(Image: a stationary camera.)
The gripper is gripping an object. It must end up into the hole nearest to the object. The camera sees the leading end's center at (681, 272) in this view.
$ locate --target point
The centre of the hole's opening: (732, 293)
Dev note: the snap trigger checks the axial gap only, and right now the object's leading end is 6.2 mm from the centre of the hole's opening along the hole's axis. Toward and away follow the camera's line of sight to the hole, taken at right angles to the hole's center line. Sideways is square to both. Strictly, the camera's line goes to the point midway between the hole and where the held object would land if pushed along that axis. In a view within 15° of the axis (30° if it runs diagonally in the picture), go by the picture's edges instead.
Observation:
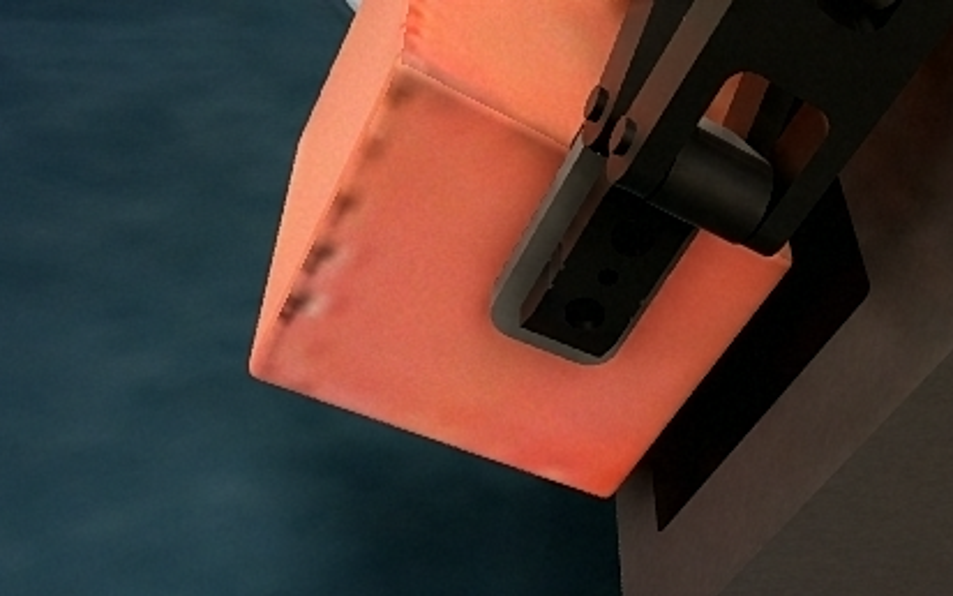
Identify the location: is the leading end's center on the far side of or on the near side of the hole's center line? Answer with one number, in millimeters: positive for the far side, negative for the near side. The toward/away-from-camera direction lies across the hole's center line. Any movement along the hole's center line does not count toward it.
13

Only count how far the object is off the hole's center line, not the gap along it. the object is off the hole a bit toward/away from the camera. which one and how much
away, 13 mm

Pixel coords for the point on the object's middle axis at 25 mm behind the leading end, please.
(568, 218)

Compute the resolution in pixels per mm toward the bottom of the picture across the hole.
5.1

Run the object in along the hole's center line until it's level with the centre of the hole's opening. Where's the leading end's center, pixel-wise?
(707, 285)

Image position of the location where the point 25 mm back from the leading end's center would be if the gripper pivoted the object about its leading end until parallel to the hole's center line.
(569, 218)
